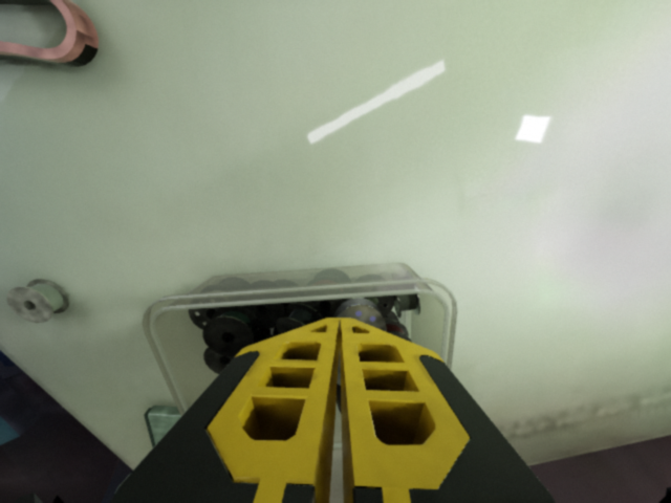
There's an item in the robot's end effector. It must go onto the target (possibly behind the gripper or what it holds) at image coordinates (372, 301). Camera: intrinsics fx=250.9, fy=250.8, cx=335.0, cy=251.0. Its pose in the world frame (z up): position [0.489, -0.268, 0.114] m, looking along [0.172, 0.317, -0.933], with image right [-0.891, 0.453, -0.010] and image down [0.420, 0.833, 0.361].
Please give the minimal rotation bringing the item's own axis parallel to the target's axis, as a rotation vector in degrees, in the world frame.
[-12, 6, 0]
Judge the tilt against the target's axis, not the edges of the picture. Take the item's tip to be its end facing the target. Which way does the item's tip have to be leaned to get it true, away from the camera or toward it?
Toward
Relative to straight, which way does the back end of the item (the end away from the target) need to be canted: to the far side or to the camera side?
Far side
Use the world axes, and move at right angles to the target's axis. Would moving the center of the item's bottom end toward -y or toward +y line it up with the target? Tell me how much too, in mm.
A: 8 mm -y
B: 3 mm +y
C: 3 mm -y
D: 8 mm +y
B
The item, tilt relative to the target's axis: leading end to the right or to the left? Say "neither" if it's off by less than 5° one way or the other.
neither
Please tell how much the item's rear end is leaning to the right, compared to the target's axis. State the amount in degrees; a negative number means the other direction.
3
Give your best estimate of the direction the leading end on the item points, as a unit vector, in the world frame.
[0.11, 0.20, -0.97]
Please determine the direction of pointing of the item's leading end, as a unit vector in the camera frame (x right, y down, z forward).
[0.00, -0.14, 0.99]
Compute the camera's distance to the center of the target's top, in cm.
12.3 cm
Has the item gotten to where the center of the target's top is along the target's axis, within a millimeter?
No
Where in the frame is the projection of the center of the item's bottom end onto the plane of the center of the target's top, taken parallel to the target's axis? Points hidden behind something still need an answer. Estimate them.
(355, 303)
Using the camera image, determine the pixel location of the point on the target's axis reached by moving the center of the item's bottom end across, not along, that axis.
(376, 319)
